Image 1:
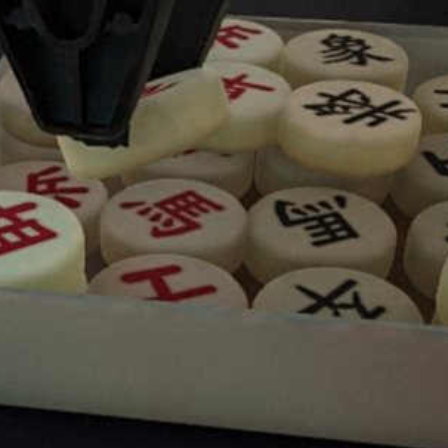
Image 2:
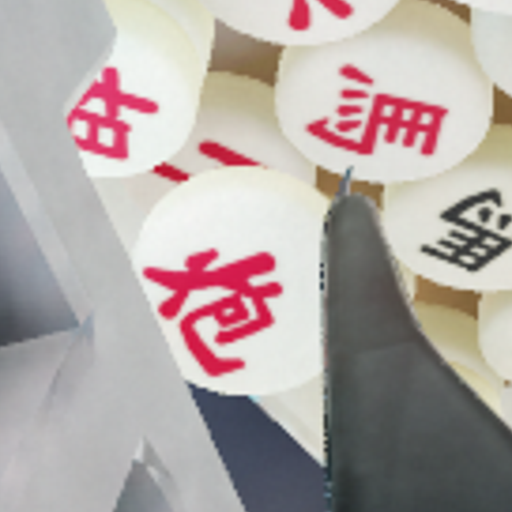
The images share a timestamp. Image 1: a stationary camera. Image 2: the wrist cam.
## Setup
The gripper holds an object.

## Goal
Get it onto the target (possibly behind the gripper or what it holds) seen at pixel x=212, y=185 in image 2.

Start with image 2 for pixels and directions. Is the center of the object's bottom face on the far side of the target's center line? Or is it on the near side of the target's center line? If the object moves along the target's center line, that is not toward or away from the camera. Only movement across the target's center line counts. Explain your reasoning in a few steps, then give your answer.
Image 2: leading end at (248, 265), target at (212, 185)
Image 1: leading end at (153, 151), target at (164, 294)
Let g be the gap along the axis, d the offset away from image 2's camera, and s the offset to the right in image 2
s ≈ 5.9 mm
In image 2 it looks 8.7 mm out along the axis: 0.76 g + 0.65 d - 0.01 s = 8.7
In image 1 it looks 22.1 mm out along the axis: 0.82 g - 0.4 d + 0.41 s = 22.1
Solving: g = 19.5 mm, d = -9.3 mm
Answer: near side

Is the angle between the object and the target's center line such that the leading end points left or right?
right

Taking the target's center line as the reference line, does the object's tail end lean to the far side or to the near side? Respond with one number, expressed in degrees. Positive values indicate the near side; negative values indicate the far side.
27

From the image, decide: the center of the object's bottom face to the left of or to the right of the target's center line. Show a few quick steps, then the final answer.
Leading end at (248, 265), target at (212, 185)
Gap along the axis ≈ 19.4 mm
Pushed straight on, it lands at (265, 144)
Its miss has a component of 45.4 px right
Scale that way ≈ 7.71 px/mm
Offset = 45.4 / 7.71 = 5.9 mm
Answer: right
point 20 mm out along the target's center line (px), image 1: (168, 182)
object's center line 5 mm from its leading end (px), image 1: (142, 120)
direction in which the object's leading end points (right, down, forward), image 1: [0.35, 0.89, 0.30]
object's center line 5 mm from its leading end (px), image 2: (243, 283)
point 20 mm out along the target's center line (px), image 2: (192, 306)
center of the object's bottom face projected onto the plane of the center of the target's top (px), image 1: (150, 256)

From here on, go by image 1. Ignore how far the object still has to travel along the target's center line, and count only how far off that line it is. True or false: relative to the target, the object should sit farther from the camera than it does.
False

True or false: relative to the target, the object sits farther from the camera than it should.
True
